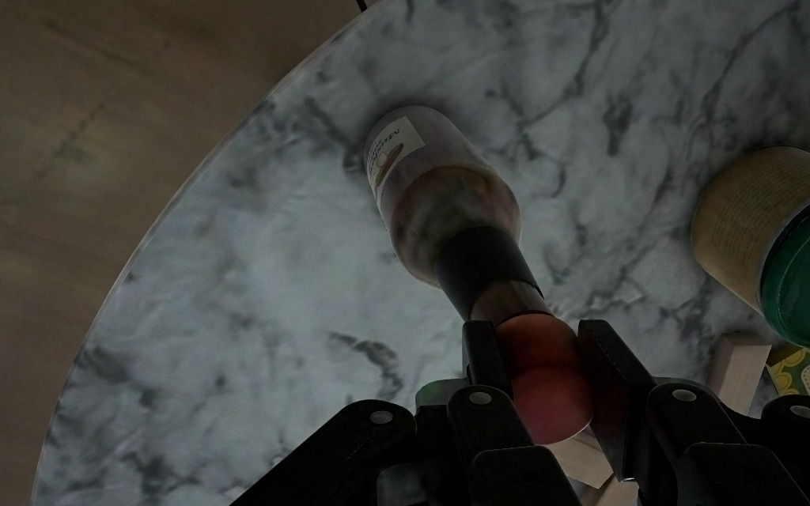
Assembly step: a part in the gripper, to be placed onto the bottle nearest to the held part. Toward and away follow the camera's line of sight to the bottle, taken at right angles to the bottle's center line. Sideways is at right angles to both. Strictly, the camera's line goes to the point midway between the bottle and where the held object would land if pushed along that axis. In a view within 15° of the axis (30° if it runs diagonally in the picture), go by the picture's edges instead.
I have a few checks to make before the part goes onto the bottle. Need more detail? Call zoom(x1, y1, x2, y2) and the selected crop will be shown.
zoom(430, 280, 610, 460)
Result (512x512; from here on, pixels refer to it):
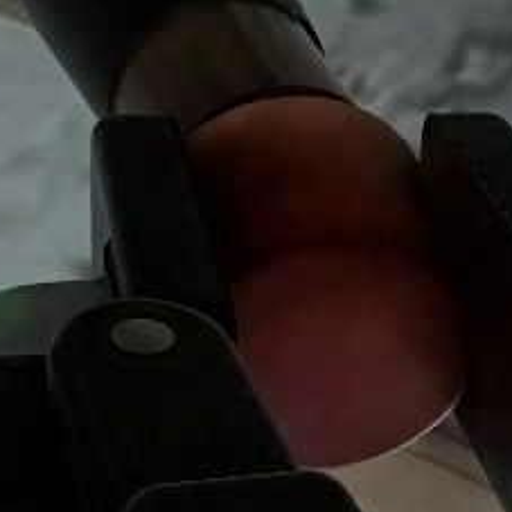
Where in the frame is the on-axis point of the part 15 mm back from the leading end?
x=314, y=323
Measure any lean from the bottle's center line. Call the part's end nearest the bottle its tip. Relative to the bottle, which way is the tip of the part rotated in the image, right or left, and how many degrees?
Right, 10 degrees
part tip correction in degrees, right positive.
-10
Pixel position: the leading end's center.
x=284, y=212
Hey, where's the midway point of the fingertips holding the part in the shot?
x=287, y=214
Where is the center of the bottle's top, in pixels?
x=273, y=186
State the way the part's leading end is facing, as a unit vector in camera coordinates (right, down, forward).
[0.01, -0.47, 0.88]
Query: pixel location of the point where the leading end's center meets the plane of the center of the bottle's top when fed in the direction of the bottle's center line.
x=269, y=186
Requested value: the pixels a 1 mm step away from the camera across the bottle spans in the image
8.8
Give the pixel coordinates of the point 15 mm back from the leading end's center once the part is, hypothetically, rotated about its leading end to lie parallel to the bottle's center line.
x=345, y=313
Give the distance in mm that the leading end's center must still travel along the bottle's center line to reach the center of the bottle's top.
4.3 mm
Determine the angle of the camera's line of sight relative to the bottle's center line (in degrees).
38°
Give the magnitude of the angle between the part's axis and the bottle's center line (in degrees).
10°
